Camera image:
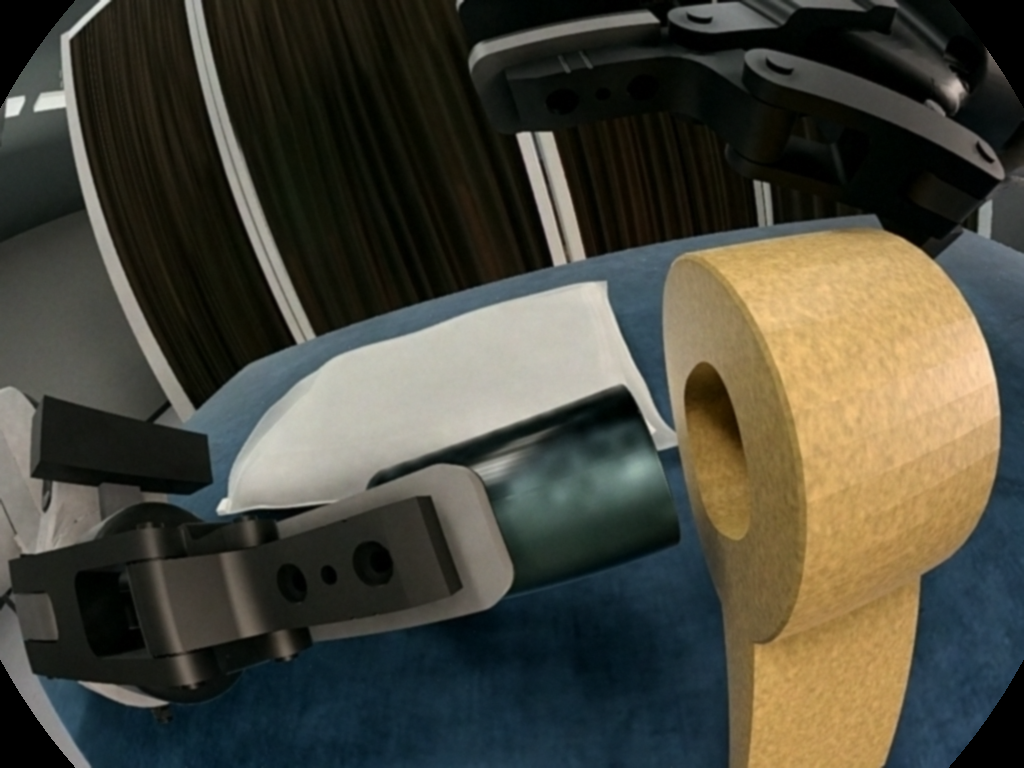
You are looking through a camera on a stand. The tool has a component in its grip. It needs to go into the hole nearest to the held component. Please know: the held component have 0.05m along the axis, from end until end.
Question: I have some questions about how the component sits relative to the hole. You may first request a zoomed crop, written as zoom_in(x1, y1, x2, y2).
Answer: zoom_in(430, 290, 830, 690)
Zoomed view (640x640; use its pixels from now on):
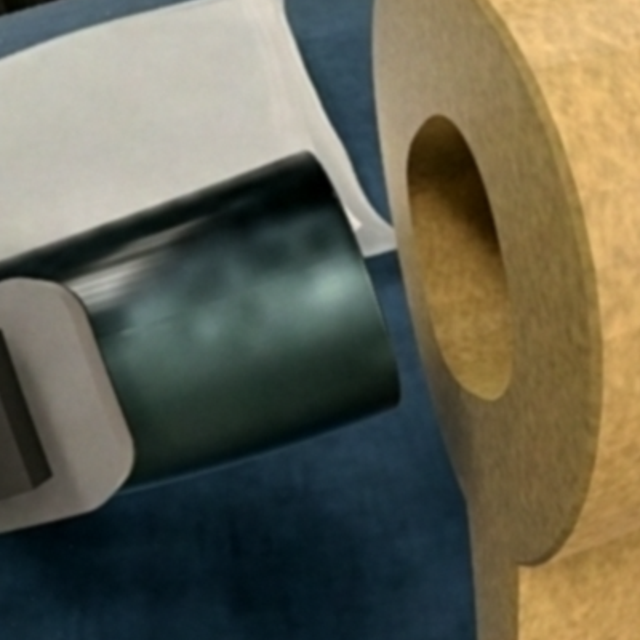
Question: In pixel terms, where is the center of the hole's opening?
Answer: (450, 260)
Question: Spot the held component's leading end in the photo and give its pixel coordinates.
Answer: (346, 279)
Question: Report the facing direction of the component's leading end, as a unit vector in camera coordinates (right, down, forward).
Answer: [0.93, -0.34, -0.13]
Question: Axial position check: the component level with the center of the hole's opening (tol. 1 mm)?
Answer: No
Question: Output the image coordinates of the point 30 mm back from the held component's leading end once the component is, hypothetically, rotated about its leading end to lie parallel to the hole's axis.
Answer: (107, 323)
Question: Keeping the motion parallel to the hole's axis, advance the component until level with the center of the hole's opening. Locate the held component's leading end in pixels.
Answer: (450, 255)
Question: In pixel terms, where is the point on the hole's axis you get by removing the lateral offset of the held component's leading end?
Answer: (347, 284)
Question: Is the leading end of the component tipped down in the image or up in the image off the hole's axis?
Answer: Up
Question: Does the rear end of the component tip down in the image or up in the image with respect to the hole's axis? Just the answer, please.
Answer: Down
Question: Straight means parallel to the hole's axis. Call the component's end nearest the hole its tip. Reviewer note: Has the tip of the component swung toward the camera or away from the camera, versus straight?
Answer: The tip has swung 2° away from the camera.
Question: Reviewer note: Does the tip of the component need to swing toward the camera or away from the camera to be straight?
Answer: The tip needs to swing 2° toward the camera.
